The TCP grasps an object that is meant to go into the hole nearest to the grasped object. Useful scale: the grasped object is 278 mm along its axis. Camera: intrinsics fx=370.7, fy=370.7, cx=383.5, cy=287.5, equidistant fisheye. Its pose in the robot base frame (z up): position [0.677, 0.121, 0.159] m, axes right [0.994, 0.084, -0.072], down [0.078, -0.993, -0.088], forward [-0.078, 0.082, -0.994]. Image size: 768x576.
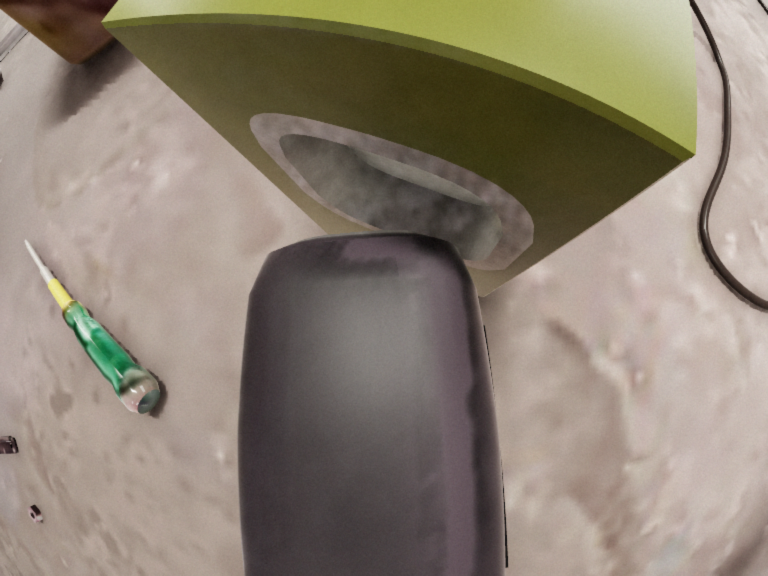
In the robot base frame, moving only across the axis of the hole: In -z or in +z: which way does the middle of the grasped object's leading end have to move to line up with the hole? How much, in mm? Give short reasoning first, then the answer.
Move right ≈ 0.1 mm, along [0.94, -0.31, -0.16]
Move away from the camera ≈ 0.0 mm, along [-0.16, 0.05, -0.99]
z: 0.1 × -0.16 + 0.0 × -0.99 = 0.0 mm
Answer: 0.0 mm
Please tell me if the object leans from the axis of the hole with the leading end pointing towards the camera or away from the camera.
Away
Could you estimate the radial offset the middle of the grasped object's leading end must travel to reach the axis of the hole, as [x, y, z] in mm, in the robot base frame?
[0.1, 0.0, 0.0]
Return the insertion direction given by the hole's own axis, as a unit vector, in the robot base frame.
[0.32, 0.95, 0.00]
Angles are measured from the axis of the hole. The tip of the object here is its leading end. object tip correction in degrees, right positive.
24
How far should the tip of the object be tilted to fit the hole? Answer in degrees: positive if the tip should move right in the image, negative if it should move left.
+24°
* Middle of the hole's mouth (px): (393, 208)
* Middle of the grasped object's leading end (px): (369, 260)
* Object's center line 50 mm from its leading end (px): (377, 499)
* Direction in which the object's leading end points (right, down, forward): [-0.04, -0.98, 0.22]
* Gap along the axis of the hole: 12.5 mm
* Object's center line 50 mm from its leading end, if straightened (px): (283, 465)
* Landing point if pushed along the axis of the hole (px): (392, 208)
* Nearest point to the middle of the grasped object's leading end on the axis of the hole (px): (369, 260)
